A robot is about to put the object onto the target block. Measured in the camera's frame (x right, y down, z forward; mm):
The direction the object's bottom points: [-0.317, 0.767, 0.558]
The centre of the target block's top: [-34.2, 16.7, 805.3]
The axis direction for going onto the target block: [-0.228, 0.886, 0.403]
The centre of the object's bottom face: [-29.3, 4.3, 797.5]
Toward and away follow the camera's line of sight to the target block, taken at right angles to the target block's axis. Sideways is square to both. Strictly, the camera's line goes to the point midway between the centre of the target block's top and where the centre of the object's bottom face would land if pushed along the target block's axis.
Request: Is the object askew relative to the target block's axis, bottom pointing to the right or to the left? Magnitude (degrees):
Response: Left, 6°
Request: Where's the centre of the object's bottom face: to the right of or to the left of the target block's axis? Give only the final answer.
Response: Right
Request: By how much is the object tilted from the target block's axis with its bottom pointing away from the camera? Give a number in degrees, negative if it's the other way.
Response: +11
